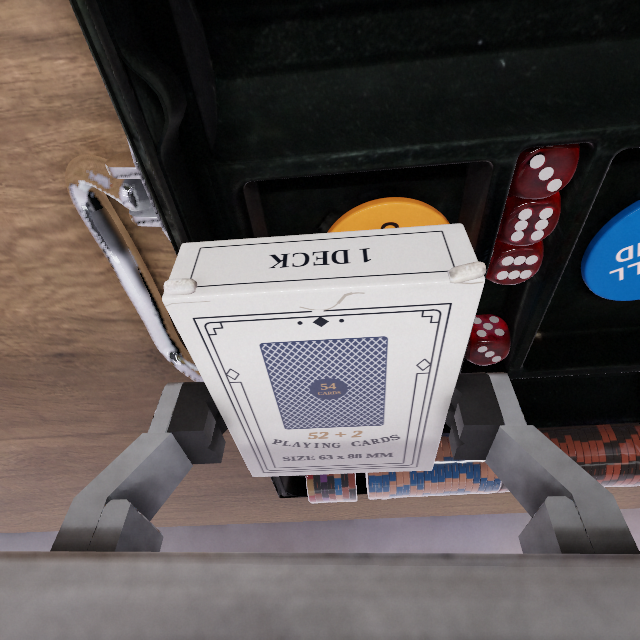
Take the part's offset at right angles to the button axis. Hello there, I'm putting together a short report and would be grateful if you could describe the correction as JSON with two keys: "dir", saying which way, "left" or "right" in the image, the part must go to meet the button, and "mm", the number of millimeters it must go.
{"dir": "right", "mm": 22}
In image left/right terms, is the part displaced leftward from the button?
Yes
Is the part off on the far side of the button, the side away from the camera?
Yes
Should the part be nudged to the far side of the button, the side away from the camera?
No
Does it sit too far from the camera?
Yes.
